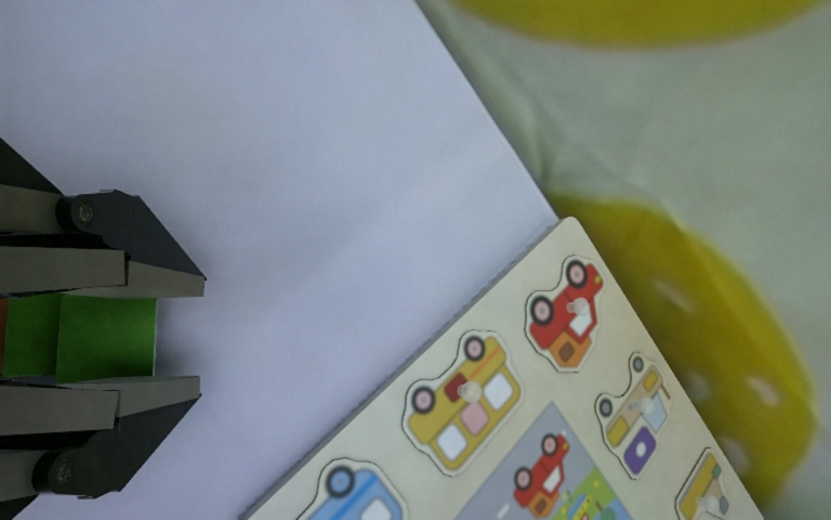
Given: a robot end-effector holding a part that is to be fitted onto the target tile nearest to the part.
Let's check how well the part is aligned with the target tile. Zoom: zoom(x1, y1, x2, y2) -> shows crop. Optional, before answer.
zoom(0, 170, 350, 520)
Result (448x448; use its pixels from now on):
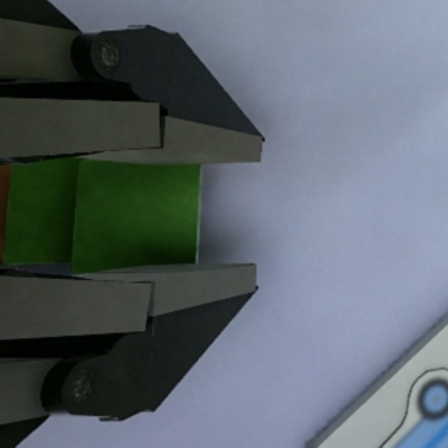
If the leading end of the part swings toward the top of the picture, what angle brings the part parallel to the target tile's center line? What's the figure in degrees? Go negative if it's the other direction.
-1.1
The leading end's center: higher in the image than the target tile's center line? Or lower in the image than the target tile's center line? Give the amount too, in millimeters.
1.7 mm lower
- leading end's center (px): (141, 214)
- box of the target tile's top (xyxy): [1, 153, 138, 265]
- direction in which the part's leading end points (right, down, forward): [-0.25, 0.14, 0.96]
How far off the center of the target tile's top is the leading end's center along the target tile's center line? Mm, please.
Hard to tell when looking along the axis: roughly 2 to 23 mm. A side view would settle it.
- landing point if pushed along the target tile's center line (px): (143, 215)
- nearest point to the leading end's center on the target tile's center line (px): (66, 206)
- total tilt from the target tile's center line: 13.8 degrees
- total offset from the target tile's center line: 15.0 mm
